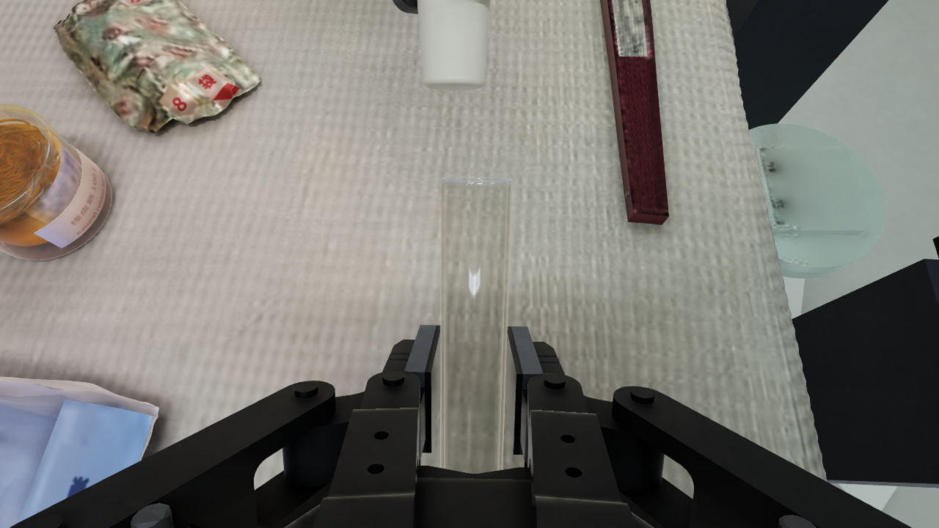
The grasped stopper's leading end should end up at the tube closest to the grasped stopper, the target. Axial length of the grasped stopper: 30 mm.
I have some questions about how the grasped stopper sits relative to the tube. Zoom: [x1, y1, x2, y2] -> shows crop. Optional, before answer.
[290, 0, 560, 270]
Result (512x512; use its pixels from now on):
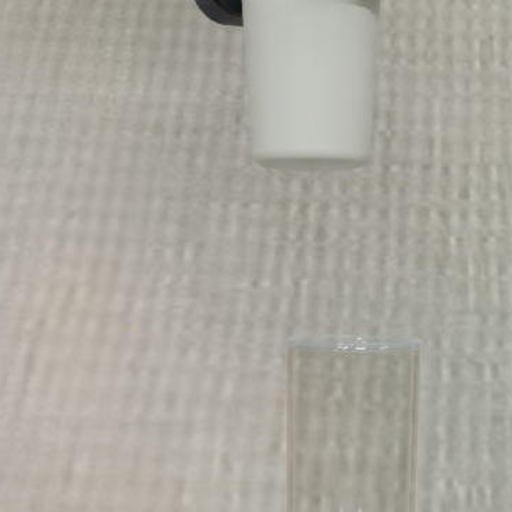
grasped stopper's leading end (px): (310, 165)
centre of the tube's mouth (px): (353, 338)
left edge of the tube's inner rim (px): (293, 338)
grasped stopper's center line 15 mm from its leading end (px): (310, 48)
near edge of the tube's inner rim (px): (355, 343)
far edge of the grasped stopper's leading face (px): (312, 172)
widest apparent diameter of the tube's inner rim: 119 px
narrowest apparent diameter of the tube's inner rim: 8 px
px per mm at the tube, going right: 6.8
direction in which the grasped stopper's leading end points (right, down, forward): [-0.01, 0.97, 0.23]
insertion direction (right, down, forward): [-0.02, 0.97, 0.23]

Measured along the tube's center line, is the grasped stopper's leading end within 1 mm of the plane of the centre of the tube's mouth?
no
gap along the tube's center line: 24 mm
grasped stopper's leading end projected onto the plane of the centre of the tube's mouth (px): (309, 339)

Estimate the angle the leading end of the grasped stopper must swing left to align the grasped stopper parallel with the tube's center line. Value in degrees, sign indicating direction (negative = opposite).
0

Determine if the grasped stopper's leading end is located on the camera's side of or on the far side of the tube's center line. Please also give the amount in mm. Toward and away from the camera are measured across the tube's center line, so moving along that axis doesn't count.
Can't tell exactly from this view: somewhere between 11 mm to the camera's side and 2 mm to the far side. A closer look or another angle would help.
